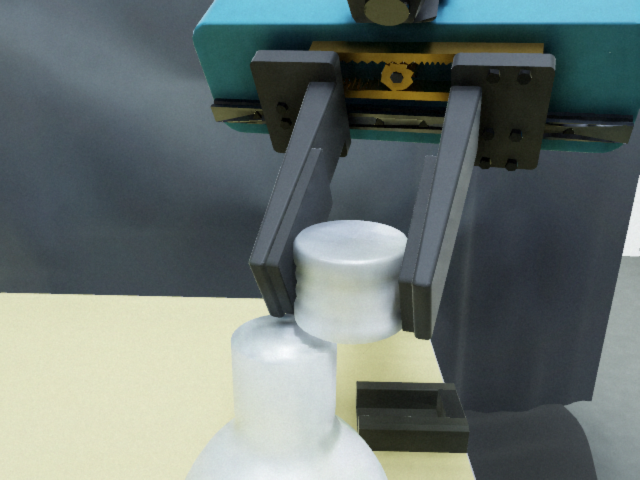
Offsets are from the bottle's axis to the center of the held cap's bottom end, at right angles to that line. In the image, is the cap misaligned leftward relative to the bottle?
No

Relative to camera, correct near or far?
Near

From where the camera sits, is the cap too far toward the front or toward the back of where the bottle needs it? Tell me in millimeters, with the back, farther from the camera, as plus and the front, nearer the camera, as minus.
+4.0 mm

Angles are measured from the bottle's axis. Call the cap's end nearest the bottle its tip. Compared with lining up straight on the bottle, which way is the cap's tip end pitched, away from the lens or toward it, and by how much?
Away from the lens, 2°

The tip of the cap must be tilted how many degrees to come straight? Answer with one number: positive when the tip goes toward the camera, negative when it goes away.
+2°

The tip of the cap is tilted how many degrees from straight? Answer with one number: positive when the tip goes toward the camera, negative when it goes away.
-2°
